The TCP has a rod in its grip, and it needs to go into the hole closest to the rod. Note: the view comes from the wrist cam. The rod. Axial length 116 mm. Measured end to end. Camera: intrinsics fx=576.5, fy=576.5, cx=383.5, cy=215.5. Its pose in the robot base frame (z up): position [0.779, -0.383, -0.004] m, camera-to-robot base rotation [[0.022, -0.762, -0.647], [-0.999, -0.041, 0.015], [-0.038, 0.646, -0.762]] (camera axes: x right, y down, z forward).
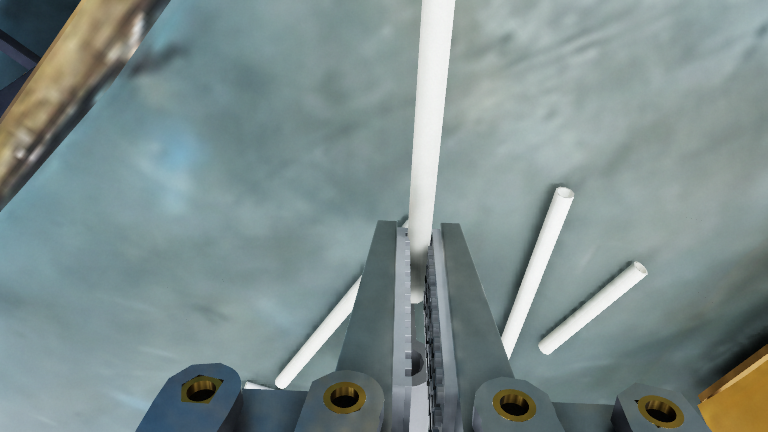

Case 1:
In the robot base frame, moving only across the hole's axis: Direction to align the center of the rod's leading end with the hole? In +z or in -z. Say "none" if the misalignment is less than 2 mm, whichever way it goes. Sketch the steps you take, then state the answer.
Move right ≈ -0.4 mm, along [0.00, -1.00, 0.06]
Move away from the camera ≈ 3.2 mm, along [0.00, -0.06, -1.00]
z: -0.4 × 0.06 + 3.2 × -1.0 = -3.2 mm
Answer: -z
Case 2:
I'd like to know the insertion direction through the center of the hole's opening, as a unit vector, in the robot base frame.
[-1.00, 0.00, 0.00]
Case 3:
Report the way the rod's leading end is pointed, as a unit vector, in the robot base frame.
[-1.00, 0.00, -0.06]
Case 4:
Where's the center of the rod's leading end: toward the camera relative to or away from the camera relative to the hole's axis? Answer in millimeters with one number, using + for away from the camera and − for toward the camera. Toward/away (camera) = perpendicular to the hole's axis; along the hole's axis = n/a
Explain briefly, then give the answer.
Leading end at [414, 295], hole at [407, 361]
Gap along the axis ≈ 33.0 mm
Pushed straight in, it lands at [408, 371]
Its miss has a component of 9.2 px toward the camera
Scale that way ≈ 2.85 px/mm
Offset = 9.2 / 2.85 = 3.2 mm
Answer: -3.2
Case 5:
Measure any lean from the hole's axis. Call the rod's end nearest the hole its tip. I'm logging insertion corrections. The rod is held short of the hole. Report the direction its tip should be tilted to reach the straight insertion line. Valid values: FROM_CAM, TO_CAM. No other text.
TO_CAM
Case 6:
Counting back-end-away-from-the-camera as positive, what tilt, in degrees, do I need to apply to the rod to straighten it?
4 degrees
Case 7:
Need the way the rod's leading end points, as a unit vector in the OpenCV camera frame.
[-0.02, 0.72, 0.69]
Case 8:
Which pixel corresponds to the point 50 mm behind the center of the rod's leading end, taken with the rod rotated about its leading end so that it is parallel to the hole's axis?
[428, 127]
